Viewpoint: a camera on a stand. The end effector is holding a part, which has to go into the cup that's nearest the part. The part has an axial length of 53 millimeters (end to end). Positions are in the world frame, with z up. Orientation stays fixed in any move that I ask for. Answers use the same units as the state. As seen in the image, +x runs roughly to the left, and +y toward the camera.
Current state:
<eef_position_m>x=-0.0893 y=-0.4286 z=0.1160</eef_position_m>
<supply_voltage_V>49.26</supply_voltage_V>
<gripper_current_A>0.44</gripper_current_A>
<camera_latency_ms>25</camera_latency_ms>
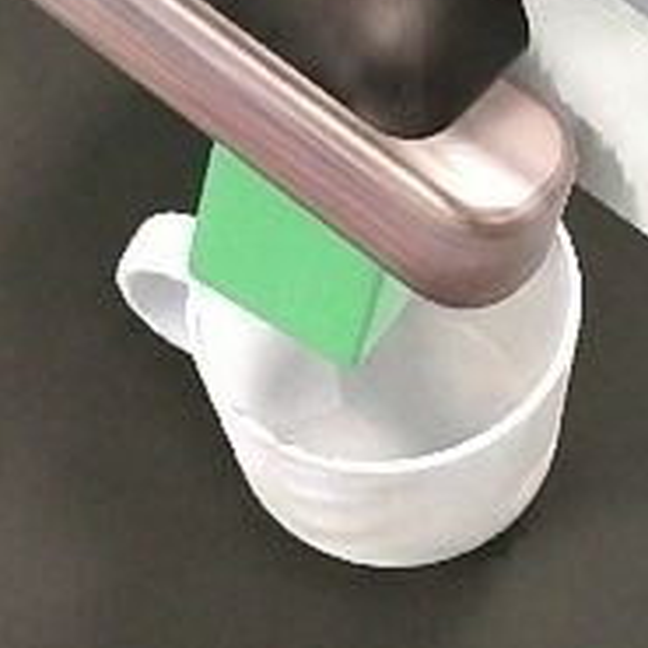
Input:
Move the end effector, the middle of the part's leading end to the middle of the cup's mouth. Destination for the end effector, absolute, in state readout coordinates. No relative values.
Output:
x=-0.0987 y=-0.4292 z=0.1024
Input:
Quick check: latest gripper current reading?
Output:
0.44 A
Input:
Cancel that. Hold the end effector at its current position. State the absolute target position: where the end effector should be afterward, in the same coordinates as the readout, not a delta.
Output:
x=-0.0893 y=-0.4286 z=0.1160
